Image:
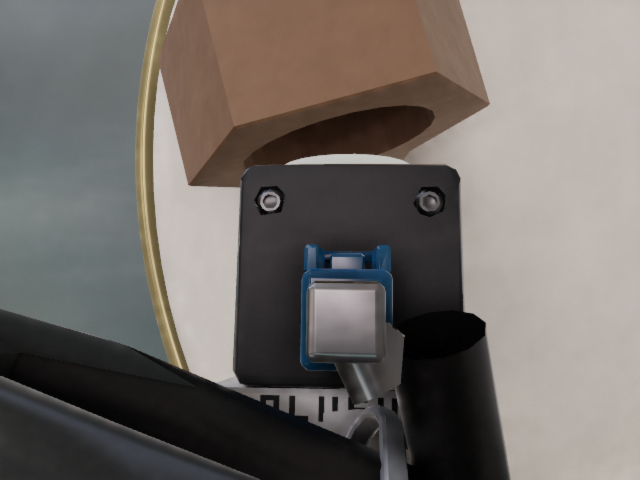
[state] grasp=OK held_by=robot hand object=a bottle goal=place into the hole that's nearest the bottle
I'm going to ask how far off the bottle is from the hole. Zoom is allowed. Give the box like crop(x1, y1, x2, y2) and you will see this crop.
crop(190, 20, 510, 340)
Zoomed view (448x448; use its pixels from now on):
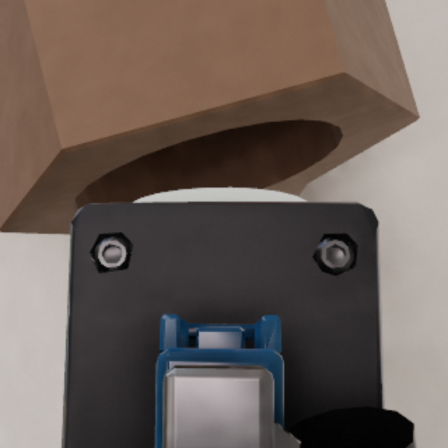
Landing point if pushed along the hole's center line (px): [212, 186]
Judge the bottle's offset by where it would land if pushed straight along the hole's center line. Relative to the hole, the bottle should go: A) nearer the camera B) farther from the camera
A
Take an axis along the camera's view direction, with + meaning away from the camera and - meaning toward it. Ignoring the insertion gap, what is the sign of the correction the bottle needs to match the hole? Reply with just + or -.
-
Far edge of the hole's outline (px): [215, 204]
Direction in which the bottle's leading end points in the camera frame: [0.00, -1.00, 0.08]
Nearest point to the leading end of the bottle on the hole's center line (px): [214, 201]
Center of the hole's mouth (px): [207, 177]
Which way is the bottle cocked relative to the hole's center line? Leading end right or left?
Right
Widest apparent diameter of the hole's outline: 280 px
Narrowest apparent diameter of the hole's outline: 69 px
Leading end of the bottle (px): [218, 209]
